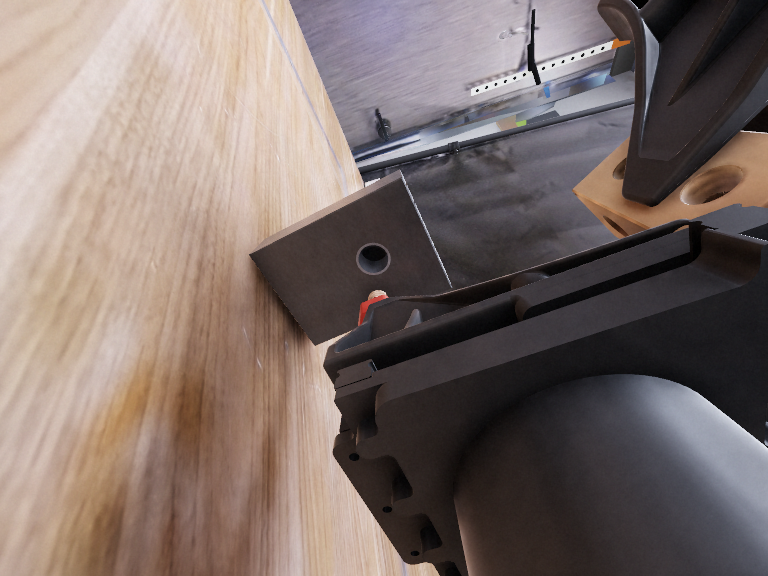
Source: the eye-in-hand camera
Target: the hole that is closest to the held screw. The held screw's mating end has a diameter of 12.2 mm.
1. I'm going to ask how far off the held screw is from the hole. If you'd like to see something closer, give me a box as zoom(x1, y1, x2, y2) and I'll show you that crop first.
zoom(320, 220, 480, 380)
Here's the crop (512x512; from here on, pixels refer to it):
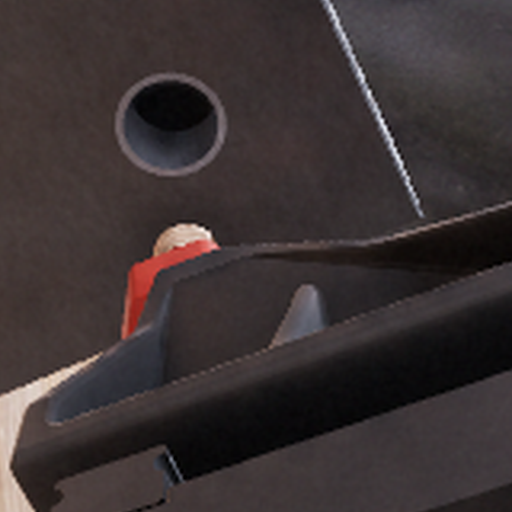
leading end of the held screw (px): (185, 251)
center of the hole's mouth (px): (170, 125)
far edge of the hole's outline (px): (168, 169)
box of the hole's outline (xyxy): [122, 80, 218, 169]
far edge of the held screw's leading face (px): (184, 280)
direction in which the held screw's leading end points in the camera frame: [-0.08, -0.40, 0.91]
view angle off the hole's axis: 22 deg
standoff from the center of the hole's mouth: 0.69 cm
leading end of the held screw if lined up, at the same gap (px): (169, 140)
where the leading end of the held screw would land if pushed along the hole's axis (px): (186, 234)

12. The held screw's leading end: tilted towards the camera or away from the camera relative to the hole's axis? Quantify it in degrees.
Unclear from this view: somewhere between 6 deg towards and 25 deg away. A closer look or another angle would help.

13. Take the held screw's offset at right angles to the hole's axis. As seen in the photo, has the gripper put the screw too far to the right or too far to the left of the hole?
It has put it too far to the right.

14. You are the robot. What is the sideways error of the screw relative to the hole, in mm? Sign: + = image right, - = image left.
+4.0 mm

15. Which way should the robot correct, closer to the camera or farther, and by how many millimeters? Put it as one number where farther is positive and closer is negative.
-22.6 mm

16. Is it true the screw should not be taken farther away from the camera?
Yes

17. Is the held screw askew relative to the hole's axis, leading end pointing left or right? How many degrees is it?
Can't tell exactly from this view: probably between 31 deg left and 0 deg. A closer look or another angle would help.
